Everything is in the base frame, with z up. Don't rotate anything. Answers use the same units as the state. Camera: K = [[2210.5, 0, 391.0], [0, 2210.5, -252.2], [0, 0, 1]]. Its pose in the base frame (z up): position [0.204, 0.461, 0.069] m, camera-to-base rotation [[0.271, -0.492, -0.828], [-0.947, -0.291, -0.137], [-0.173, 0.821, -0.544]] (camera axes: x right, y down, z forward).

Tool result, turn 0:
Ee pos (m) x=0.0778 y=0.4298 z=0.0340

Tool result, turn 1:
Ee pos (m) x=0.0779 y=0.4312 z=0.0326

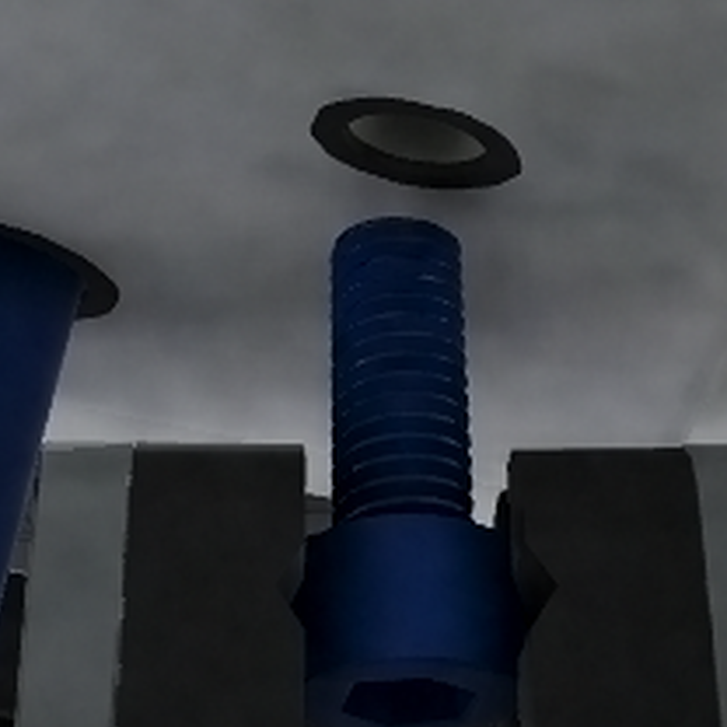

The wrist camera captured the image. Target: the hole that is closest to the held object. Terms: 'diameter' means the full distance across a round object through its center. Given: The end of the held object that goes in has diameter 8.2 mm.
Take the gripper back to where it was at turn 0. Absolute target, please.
x=0.0778 y=0.4298 z=0.0340
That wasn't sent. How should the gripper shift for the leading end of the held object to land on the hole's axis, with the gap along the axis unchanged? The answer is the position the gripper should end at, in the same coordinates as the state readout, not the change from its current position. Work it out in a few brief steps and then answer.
Now at x=0.0779 y=0.4312 z=0.0326
Move by x=0.0075 y=0.0016 z=0.0000
x: 0.0779 + 0.0075 = 0.0854
y: 0.4312 + 0.0016 = 0.4328
z: 0.0326 + 0.0000 = 0.0326
Answer: x=0.0854 y=0.4328 z=0.0326
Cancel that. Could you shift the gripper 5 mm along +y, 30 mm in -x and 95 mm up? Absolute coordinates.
x=0.0479 y=0.4362 z=0.1276
